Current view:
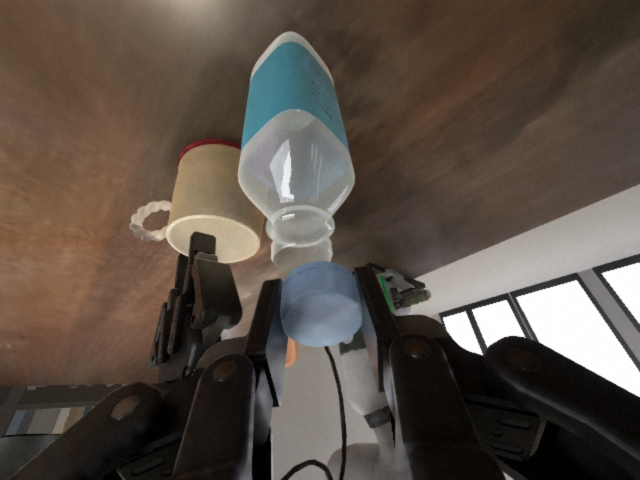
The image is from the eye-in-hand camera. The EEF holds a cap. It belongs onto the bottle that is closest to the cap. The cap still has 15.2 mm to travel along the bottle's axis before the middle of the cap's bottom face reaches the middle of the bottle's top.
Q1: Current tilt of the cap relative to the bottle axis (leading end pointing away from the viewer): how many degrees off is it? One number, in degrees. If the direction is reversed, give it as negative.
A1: 24.0
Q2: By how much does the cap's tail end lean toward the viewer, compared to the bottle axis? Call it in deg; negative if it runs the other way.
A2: 24.0
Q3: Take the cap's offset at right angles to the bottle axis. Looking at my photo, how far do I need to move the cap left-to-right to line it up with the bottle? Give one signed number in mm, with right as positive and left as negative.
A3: -6.3 mm
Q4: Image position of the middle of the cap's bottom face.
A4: (319, 290)
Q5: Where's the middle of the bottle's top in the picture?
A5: (302, 258)
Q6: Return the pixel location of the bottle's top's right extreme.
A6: (333, 256)
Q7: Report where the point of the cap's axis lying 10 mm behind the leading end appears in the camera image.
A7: (321, 309)
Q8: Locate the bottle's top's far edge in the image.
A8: (303, 272)
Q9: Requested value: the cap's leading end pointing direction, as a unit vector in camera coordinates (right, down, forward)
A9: [-0.07, -0.54, 0.84]
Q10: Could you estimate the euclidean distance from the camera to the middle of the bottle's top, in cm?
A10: 11.2 cm
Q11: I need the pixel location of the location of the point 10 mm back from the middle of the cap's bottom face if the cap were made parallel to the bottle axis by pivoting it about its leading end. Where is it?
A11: (321, 315)
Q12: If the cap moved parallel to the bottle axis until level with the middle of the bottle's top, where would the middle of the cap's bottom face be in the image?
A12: (316, 257)
